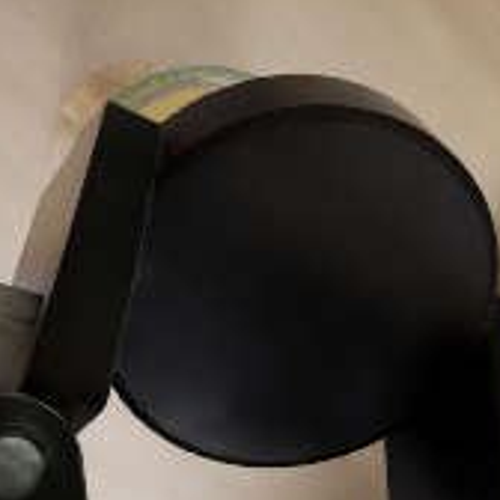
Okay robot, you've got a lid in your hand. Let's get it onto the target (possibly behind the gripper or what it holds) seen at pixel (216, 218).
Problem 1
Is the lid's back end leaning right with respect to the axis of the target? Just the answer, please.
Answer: no
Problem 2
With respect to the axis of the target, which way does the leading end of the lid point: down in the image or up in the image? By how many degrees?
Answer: up, 14 degrees
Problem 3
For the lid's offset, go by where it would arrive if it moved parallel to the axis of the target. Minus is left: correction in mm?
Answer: -4 mm
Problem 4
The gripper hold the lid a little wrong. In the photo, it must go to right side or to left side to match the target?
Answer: Left side
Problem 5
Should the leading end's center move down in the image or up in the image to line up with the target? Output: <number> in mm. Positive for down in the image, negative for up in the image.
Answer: -1
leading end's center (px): [285, 258]
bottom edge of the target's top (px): [218, 354]
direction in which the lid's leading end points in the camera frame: [-0.22, -0.41, 0.89]
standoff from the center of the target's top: 25 mm
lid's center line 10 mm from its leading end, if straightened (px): [309, 279]
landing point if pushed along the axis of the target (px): [241, 220]
